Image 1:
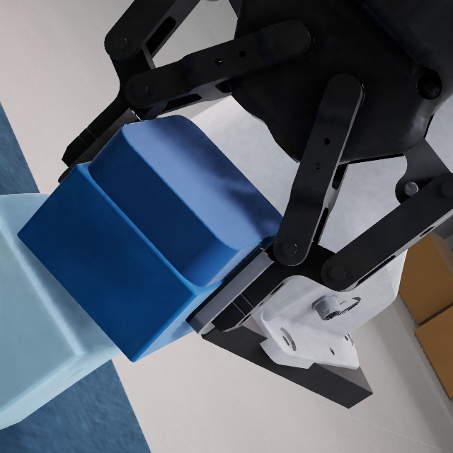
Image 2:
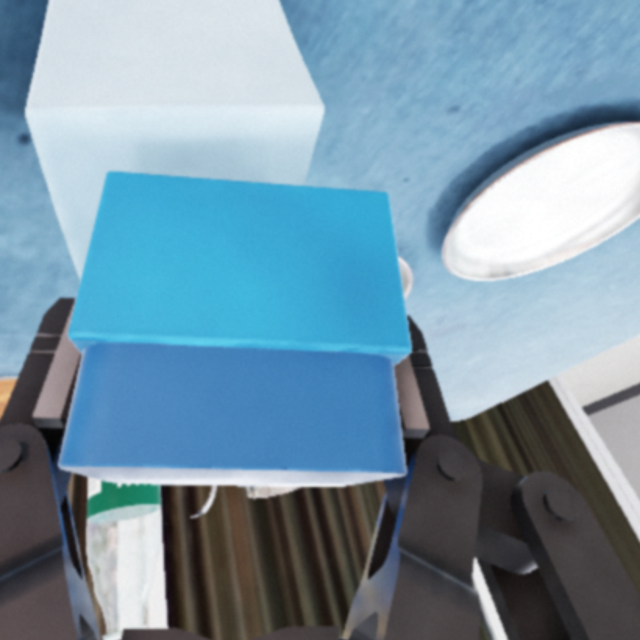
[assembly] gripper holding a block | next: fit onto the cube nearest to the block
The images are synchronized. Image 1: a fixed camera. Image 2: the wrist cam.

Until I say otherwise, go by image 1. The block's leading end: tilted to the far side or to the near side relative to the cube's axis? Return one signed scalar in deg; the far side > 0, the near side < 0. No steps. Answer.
+6.8
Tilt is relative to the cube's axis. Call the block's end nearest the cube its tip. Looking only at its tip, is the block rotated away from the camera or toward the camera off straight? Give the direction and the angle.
Away from the camera, 6.8°
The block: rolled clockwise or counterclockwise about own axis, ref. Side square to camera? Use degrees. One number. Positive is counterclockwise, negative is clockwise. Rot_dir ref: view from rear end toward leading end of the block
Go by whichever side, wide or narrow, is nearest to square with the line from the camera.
-12.1
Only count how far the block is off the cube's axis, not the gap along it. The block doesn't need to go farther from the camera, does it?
Yes, it does.
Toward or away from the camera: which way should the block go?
Away from the camera
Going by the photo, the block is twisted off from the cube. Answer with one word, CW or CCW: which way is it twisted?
CCW
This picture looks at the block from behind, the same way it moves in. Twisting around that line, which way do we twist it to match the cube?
Clockwise.
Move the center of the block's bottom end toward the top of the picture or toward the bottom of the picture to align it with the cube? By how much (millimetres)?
Up, 14.0 mm
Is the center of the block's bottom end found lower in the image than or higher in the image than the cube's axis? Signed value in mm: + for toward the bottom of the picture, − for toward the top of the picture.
+14.0
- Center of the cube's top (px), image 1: (70, 265)
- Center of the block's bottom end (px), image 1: (113, 282)
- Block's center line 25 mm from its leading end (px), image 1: (154, 236)
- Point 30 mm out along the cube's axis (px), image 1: (133, 221)
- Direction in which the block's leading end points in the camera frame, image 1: [-0.63, 0.68, 0.37]
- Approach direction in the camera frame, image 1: [-0.80, 0.54, 0.26]
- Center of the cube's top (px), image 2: (184, 213)
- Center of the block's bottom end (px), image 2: (242, 247)
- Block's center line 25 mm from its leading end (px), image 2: (238, 338)
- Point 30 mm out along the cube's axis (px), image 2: (195, 309)
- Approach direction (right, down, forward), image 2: [-0.19, -0.77, 0.61]
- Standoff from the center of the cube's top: 11.7 mm
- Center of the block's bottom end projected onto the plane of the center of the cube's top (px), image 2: (236, 215)
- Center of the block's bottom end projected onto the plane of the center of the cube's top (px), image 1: (88, 299)
